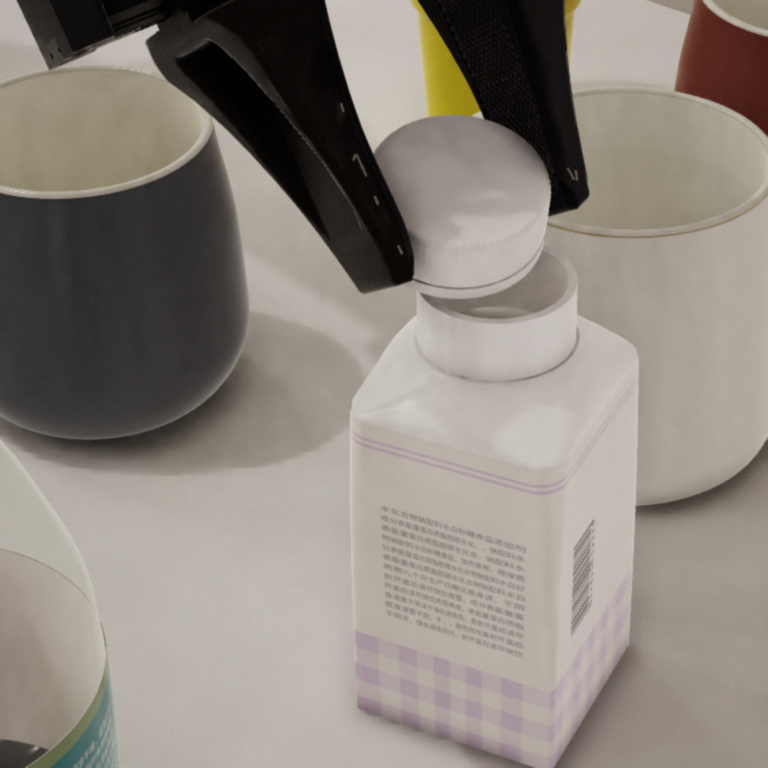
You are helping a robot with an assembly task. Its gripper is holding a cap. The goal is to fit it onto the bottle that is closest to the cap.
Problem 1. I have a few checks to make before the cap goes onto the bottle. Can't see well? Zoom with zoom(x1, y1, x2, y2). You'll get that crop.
zoom(300, 60, 700, 460)
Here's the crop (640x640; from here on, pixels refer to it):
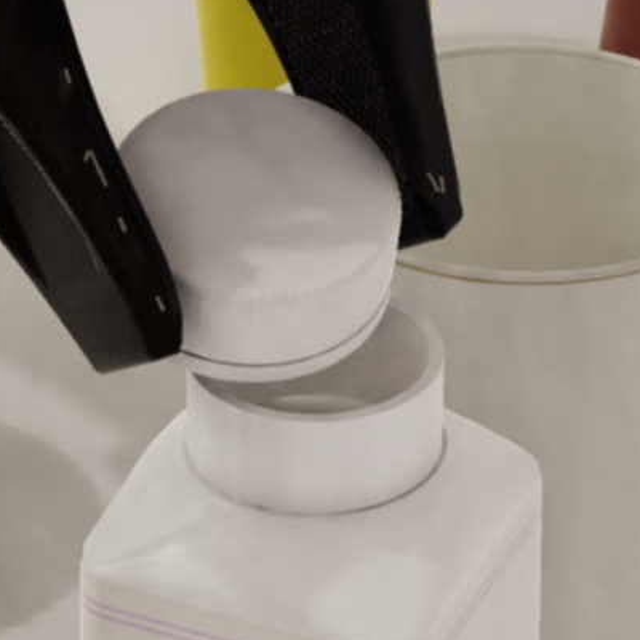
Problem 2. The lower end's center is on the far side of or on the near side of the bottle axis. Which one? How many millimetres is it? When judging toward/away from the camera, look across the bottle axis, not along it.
7.6 mm to the far side
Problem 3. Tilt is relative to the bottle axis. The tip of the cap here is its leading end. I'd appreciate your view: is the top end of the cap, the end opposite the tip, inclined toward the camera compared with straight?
Yes
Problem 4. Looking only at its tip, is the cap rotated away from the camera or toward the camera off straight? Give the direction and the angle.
Away from the camera, 17°
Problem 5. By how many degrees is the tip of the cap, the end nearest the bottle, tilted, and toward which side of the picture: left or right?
5° to the left
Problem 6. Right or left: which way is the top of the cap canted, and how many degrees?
Right, 5 degrees
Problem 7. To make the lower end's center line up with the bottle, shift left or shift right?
Right
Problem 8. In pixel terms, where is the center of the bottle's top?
(315, 350)
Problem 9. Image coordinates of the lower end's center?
(244, 269)
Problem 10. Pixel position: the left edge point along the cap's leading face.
(97, 261)
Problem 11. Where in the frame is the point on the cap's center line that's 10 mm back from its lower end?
(250, 222)
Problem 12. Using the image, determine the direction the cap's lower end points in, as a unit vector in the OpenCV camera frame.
[-0.06, 0.61, 0.79]
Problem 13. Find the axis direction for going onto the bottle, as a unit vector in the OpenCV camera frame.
[0.03, 0.82, 0.58]
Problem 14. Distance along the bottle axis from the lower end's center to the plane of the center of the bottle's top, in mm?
8.9 mm
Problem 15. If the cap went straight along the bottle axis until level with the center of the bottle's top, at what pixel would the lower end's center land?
(244, 322)
